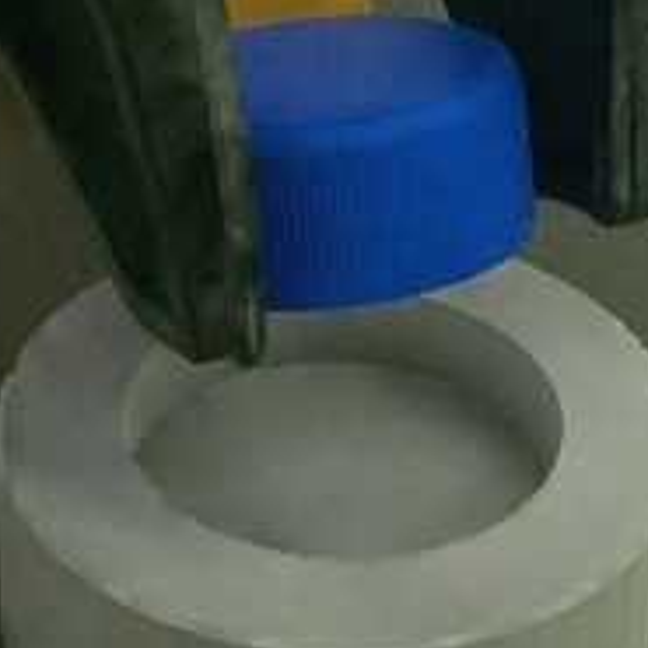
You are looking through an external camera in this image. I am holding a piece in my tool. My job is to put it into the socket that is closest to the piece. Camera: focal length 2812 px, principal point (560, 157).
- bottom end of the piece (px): (334, 233)
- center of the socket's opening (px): (344, 413)
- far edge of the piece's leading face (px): (344, 165)
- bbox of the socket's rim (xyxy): [122, 285, 561, 558]
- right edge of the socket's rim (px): (563, 422)
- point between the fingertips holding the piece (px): (350, 224)
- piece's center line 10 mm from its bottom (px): (322, 110)
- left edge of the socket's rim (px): (122, 404)
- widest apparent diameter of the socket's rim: 440 px
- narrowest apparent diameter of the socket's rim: 271 px
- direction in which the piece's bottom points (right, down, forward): [0.06, 0.94, 0.33]
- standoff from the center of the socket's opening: 15.8 mm
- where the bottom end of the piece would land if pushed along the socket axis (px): (327, 396)
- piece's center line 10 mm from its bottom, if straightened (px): (339, 123)
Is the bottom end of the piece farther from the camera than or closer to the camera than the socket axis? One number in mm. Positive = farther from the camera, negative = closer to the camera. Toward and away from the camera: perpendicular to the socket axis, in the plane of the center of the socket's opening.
+2.1
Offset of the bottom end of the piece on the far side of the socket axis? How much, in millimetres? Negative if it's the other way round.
+2.1
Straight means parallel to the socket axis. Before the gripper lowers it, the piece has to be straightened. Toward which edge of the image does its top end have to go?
Right
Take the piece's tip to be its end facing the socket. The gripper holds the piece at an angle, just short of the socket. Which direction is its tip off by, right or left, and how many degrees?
Right, 7.8 degrees
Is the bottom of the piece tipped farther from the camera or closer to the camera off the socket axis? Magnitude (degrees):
closer, 13.7°
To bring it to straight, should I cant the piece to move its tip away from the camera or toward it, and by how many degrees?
Tip away from the camera, 13.7°
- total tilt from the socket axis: 15.7°
